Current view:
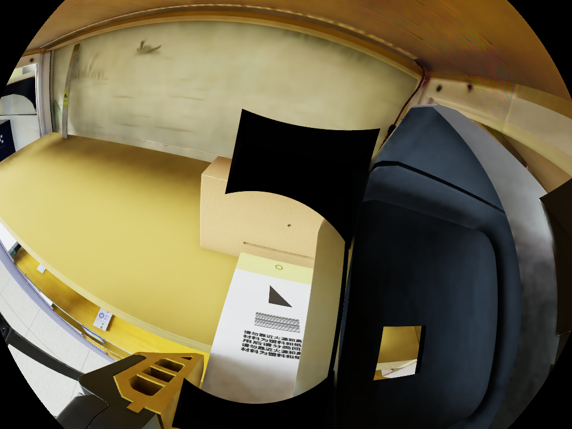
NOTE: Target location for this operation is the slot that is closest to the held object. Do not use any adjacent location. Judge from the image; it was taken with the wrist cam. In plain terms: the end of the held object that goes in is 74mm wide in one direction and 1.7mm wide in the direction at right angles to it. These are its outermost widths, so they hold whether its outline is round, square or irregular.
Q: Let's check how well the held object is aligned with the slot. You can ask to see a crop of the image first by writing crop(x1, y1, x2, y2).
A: crop(160, 139, 450, 429)
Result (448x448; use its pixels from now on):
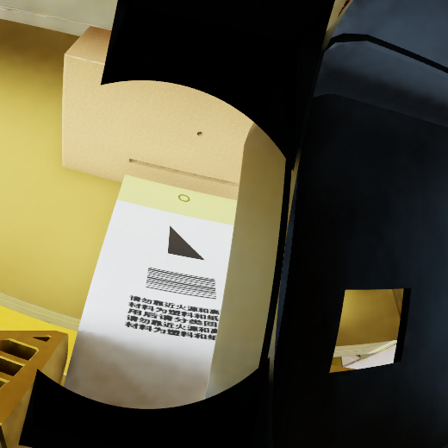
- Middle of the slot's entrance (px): (185, 173)
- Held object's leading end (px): (184, 189)
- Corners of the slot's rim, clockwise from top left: (129, 158), (241, 183), (239, 187), (128, 162)
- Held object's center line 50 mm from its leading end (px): (181, 247)
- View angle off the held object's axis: 35 deg
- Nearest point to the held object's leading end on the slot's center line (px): (183, 192)
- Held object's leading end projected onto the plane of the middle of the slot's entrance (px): (186, 170)
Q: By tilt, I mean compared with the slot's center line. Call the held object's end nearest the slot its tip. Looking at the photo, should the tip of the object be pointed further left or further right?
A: It should be pointed further right.
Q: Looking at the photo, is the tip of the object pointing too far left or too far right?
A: It's pointing too far left.
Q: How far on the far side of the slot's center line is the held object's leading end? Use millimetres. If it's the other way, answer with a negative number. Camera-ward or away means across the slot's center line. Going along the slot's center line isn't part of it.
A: -3
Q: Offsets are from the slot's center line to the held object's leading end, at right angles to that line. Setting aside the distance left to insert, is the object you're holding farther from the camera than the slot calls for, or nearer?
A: Nearer
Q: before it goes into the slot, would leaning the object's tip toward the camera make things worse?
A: no
